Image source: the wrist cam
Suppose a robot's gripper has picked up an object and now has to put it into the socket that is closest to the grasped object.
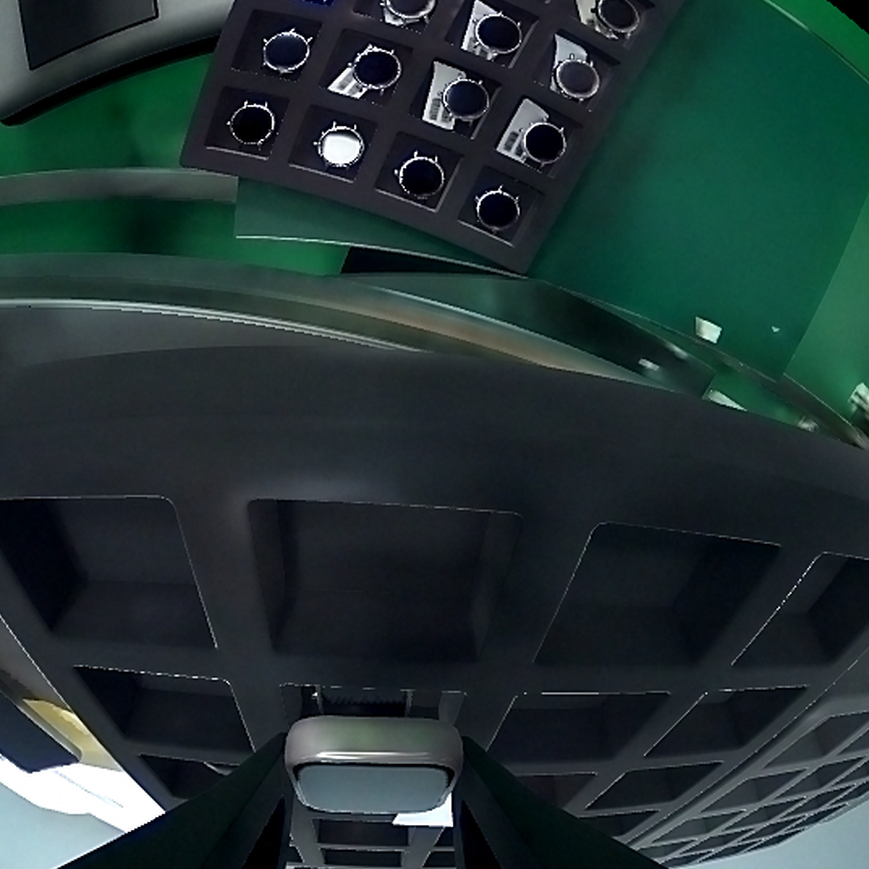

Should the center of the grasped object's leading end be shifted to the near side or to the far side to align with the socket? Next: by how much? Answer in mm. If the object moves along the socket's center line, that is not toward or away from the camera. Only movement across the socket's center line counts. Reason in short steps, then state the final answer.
Leading end at (373, 746), socket at (380, 597)
Gap along the axis ≈ 33.4 mm
Pushed straight in, it lands at (377, 633)
Its miss has a component of 36.0 px to the far side
Scale that way ≈ 2.44 px/mm
Offset = 36.0 / 2.44 = 14.8 mm
So: Near side, 14.8 mm

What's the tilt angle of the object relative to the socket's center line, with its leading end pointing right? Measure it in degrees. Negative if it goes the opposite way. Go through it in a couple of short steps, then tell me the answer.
Leading end at (373, 746)
10 mm back along its center line: (372, 787)
If it were straight, that would be at (372, 786)
The difference has a component of 0.4 px right
At about 4.46 px/mm, that's 0.4 / 4.46 = 0.1 mm
Its tail end leans asin(0.1 / 10) = 1° that way, so its leading end points left
So: -1

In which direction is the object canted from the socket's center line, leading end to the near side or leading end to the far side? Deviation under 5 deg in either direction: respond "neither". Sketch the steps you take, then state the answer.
If it were straight, the object would be seen about 66° from end-on
It's seen about 69° from end-on
Its tail end leans 69 - 66 = 3° to the far side, so its leading end points to the near side
So: neither
